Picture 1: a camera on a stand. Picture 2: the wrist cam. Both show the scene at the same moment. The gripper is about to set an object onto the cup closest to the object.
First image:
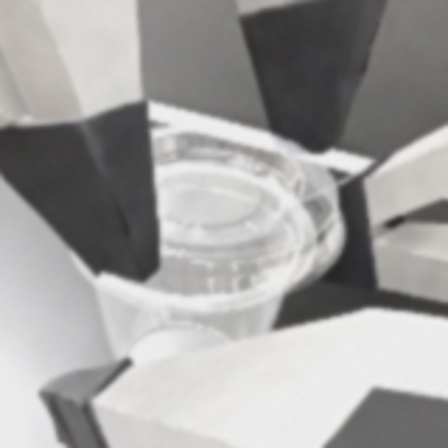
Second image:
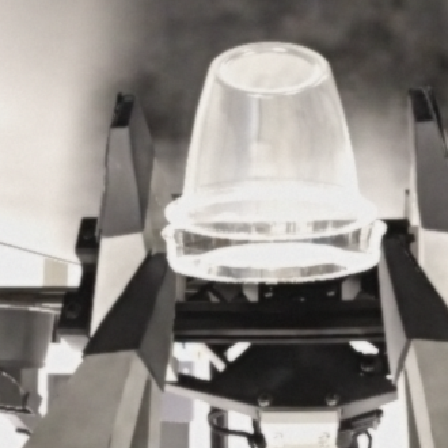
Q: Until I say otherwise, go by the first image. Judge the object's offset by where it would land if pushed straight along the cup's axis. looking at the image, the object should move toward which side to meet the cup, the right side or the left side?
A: the left side

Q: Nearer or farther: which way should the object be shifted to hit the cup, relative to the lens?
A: Farther

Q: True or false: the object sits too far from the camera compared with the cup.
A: False

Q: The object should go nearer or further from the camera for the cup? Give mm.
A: Further, 1 mm.
